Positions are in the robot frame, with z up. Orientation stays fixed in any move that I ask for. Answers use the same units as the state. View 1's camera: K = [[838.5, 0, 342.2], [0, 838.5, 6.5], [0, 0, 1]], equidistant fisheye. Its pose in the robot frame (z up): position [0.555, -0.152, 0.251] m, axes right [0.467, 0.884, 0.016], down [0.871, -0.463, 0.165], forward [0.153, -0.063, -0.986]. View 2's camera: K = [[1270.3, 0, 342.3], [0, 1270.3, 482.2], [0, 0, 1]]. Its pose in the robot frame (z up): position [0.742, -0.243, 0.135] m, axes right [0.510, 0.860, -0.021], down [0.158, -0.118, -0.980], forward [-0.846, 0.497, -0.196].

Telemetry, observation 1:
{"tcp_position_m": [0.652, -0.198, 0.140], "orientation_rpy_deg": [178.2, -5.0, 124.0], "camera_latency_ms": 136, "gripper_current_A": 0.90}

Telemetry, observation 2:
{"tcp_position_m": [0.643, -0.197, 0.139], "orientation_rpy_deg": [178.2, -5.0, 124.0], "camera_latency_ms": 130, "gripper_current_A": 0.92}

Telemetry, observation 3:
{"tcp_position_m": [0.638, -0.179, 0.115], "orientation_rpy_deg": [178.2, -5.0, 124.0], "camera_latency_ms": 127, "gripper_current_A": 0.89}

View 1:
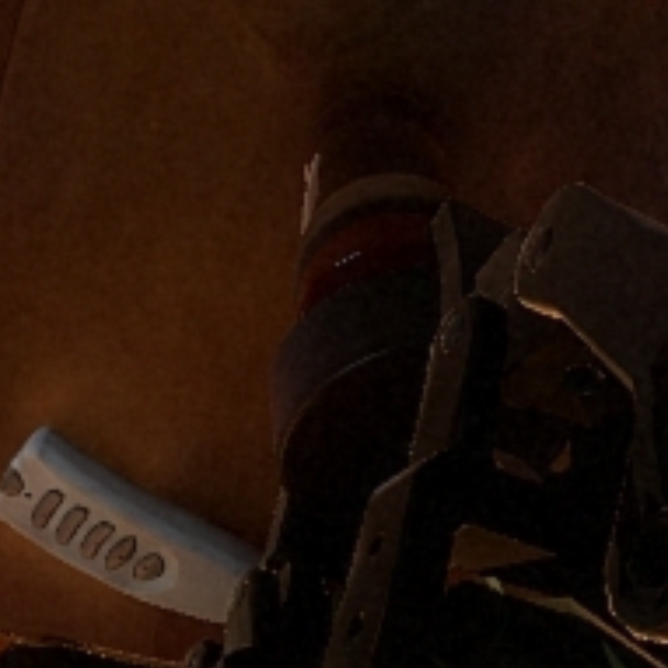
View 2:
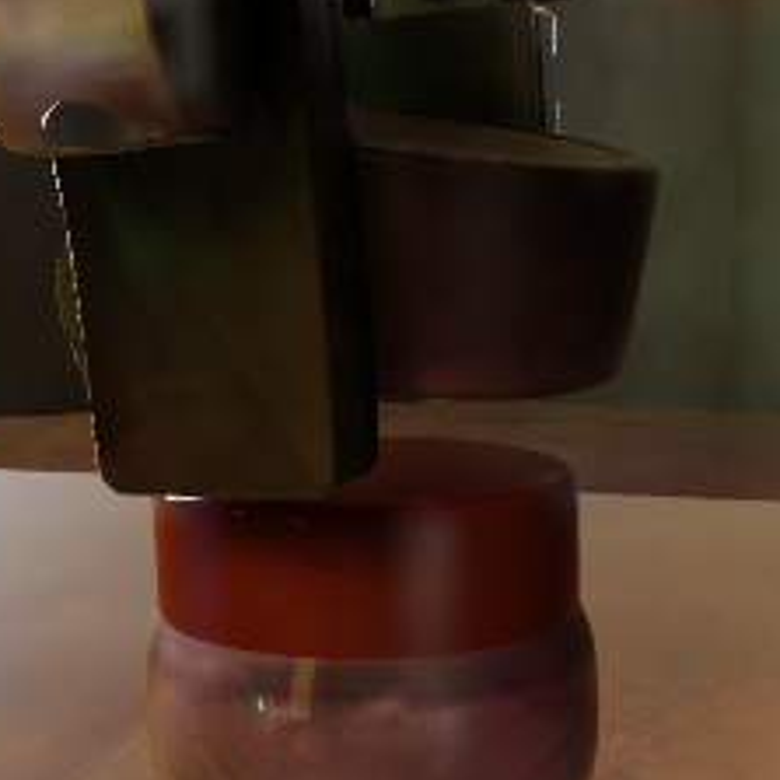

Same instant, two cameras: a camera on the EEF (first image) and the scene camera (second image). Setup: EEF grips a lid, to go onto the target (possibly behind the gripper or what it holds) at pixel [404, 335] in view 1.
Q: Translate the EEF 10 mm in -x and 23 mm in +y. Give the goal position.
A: [0.628, -0.156, 0.115]
